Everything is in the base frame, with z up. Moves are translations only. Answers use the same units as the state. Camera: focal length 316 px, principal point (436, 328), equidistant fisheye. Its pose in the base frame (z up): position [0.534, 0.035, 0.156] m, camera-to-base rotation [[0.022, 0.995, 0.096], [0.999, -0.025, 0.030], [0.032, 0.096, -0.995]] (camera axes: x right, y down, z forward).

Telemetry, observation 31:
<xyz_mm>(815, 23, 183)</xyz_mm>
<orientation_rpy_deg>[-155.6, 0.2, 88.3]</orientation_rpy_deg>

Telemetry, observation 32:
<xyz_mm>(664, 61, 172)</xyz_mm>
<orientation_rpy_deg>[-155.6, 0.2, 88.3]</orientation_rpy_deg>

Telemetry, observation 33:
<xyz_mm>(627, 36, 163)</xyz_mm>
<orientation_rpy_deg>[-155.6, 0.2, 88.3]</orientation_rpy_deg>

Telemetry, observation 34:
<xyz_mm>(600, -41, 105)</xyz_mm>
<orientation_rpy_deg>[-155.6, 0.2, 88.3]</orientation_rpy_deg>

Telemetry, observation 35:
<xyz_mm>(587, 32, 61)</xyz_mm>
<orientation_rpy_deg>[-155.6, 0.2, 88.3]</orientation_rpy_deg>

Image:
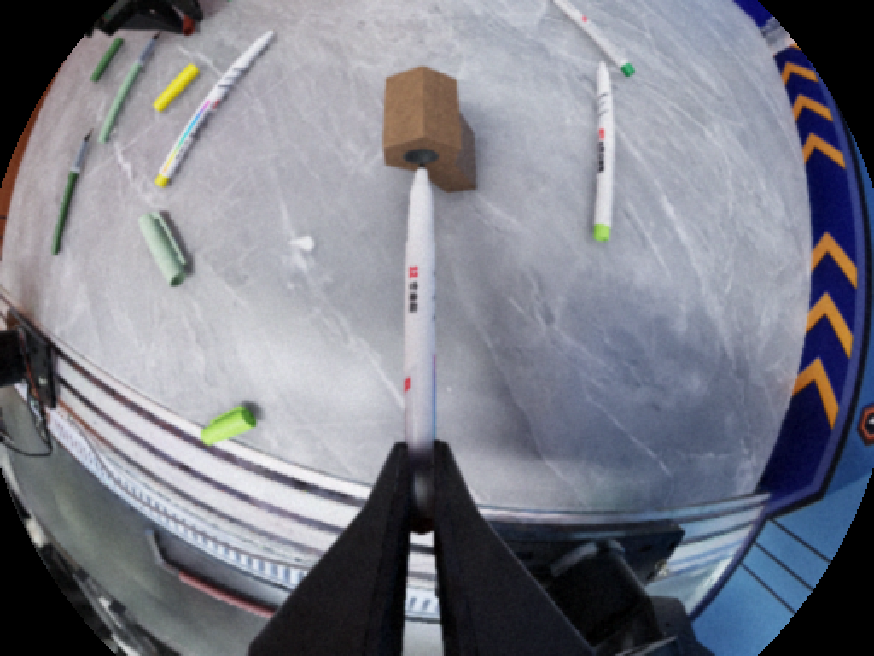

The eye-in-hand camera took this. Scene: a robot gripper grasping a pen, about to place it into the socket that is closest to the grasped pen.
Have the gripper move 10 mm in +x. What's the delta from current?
(10, 0, 0)
